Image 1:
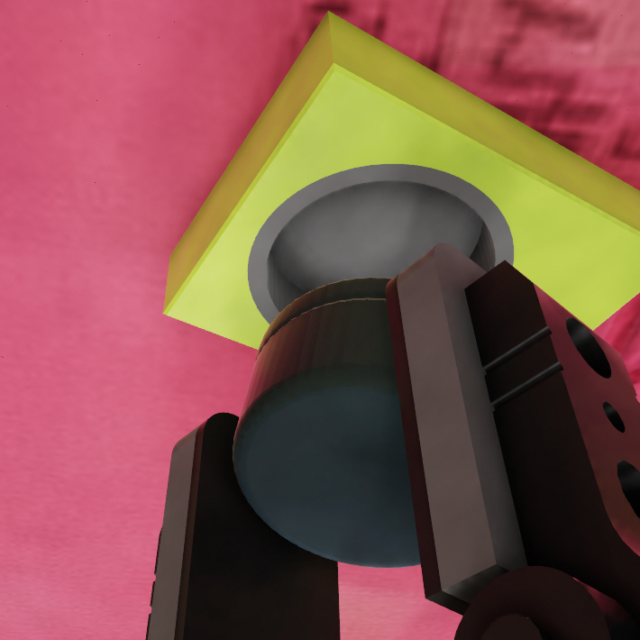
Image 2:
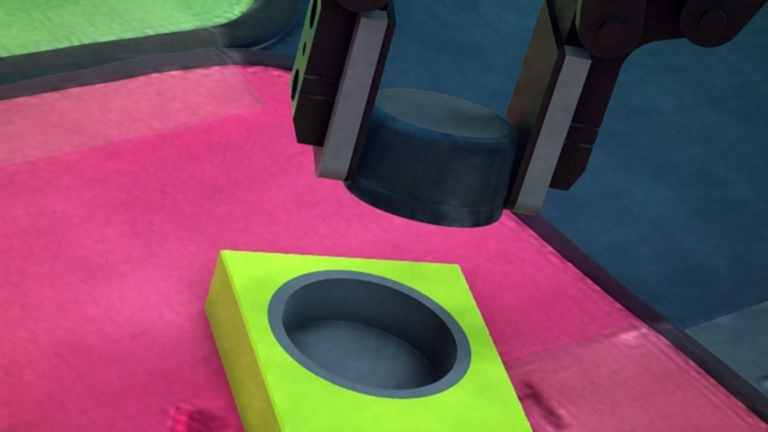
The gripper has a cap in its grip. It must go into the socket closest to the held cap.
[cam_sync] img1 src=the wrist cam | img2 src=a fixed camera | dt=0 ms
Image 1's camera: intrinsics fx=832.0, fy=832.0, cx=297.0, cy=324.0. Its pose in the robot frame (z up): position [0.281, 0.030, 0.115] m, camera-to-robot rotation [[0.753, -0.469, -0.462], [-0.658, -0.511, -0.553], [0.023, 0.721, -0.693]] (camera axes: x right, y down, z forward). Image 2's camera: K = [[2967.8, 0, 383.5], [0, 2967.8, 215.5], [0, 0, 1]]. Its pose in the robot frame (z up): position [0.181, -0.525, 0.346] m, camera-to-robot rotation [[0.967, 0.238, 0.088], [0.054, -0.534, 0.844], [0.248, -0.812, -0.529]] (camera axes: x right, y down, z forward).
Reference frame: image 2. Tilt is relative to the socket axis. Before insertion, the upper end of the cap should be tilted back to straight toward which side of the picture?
Right

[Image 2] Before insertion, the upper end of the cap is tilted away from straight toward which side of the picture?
Left
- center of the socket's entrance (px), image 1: [380, 273]

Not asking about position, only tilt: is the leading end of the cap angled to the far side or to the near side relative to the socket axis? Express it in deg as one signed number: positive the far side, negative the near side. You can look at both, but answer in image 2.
-14

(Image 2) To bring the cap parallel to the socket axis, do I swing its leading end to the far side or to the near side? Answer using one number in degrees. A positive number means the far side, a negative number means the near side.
14

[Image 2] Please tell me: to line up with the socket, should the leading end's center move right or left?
left
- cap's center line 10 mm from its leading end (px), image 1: [373, 436]
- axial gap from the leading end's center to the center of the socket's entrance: 28.1 mm
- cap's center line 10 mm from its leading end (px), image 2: [432, 150]
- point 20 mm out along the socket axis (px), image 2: [395, 250]
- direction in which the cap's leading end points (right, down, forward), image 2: [-0.22, 0.93, 0.30]
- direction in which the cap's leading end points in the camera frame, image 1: [0.17, -0.58, 0.79]
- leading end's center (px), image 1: [380, 381]
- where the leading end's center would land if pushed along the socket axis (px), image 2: [385, 313]
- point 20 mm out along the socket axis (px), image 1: [393, 371]

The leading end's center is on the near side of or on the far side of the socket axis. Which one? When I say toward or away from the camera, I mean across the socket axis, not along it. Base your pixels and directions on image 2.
far side

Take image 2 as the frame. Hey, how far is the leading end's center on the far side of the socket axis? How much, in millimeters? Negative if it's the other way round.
7.9
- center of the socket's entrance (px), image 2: [369, 332]
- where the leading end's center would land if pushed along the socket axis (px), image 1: [363, 237]
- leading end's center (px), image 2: [421, 198]
